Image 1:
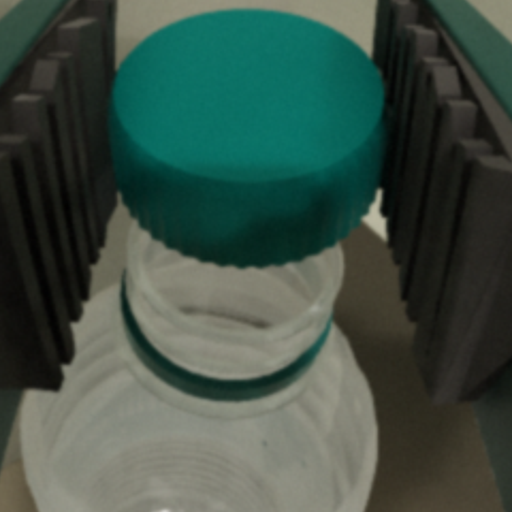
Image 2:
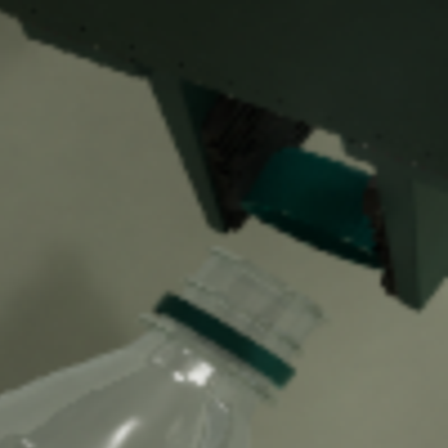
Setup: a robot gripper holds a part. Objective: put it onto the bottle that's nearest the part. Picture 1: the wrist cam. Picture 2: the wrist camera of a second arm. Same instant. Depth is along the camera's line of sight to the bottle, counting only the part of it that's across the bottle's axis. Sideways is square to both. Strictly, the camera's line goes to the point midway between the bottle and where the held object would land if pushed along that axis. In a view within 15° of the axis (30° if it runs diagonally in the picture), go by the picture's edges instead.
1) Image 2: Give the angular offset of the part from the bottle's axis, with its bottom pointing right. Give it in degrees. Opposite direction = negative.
7
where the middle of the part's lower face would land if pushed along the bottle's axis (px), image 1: [237, 218]
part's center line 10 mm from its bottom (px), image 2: [347, 189]
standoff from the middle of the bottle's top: 11 mm
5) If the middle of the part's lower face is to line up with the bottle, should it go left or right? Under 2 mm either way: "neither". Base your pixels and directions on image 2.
neither
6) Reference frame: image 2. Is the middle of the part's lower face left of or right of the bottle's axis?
right
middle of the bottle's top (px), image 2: [271, 281]
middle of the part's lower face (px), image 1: [248, 159]
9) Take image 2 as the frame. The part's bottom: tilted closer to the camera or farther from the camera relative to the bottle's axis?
closer
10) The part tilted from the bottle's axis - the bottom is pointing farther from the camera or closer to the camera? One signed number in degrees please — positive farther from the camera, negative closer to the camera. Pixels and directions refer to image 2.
-2
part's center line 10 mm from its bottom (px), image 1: [248, 95]
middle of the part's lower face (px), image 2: [317, 237]
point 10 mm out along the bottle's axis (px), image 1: [247, 194]
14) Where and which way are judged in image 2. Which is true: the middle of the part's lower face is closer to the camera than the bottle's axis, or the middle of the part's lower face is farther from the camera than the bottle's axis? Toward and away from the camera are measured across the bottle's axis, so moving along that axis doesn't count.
farther
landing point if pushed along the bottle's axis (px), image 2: [277, 287]
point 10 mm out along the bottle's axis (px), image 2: [307, 236]
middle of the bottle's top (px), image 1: [237, 245]
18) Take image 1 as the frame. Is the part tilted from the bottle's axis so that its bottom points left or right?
right
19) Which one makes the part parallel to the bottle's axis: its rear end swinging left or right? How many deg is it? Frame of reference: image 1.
7° right
